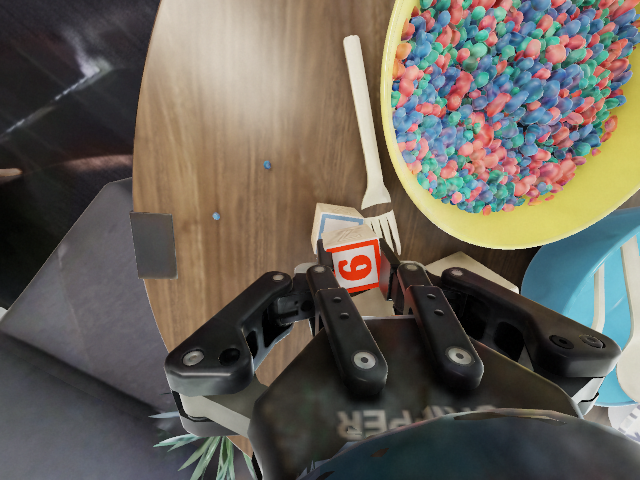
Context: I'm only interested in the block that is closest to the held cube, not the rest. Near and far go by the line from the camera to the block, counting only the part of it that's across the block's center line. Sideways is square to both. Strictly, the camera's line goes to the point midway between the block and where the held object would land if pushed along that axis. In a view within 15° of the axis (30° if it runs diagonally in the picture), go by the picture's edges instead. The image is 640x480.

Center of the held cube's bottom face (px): (347, 249)
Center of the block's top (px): (339, 236)
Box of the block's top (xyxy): [315, 213, 364, 258]
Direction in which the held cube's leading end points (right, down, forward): [-0.06, -0.30, 0.95]
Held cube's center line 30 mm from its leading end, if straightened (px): (359, 269)
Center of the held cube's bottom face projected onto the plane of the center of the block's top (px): (344, 245)

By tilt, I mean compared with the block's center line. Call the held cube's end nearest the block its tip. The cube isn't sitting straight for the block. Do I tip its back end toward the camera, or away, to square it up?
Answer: Away

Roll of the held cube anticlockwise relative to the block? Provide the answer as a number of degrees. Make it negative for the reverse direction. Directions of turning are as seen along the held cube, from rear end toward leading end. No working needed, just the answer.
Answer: 20

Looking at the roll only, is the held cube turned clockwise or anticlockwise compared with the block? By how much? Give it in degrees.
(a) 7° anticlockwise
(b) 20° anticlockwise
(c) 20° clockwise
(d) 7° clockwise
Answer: b

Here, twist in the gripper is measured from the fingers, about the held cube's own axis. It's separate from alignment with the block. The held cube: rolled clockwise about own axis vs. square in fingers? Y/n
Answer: No

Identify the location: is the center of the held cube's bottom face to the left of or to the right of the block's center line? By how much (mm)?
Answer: 0 mm

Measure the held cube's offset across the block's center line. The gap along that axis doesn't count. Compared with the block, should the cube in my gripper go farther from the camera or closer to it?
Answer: It should go closer to the camera.

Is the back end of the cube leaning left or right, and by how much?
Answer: Left, 2°

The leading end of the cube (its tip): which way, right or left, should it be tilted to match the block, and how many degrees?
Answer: Left, 2°
